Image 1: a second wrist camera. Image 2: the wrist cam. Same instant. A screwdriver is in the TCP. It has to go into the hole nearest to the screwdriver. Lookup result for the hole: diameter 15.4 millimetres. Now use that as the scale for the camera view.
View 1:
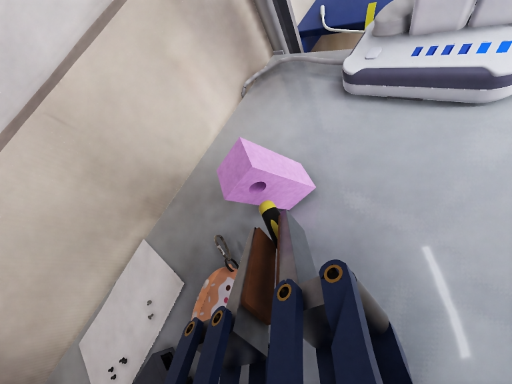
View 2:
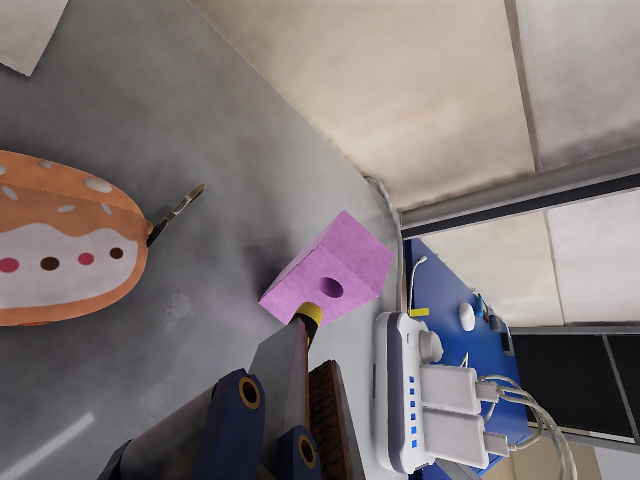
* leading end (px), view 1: (264, 203)
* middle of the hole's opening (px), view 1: (257, 187)
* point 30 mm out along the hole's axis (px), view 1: (270, 218)
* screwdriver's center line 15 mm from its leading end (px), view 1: (272, 218)
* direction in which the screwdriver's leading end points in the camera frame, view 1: [-0.42, -0.74, 0.52]
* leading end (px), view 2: (313, 306)
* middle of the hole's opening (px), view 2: (330, 287)
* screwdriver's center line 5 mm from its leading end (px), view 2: (309, 314)
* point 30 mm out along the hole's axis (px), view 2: (306, 331)
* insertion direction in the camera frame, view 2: [0.41, -0.57, 0.71]
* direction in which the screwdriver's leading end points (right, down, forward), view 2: [0.41, -0.66, 0.63]
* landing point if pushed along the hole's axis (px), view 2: (324, 287)
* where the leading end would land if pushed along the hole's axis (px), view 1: (258, 190)
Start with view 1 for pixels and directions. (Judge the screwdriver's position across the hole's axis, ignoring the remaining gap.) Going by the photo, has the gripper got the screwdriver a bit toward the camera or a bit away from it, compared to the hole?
A bit away from the camera, 3.6 mm.
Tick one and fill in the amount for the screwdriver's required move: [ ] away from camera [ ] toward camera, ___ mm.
Toward camera, 3.6 mm
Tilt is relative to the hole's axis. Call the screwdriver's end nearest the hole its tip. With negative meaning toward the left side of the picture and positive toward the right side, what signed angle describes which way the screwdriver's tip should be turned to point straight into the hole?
+6°
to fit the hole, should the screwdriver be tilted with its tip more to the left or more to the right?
right
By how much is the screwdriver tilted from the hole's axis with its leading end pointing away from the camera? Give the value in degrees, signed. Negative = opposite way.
-2
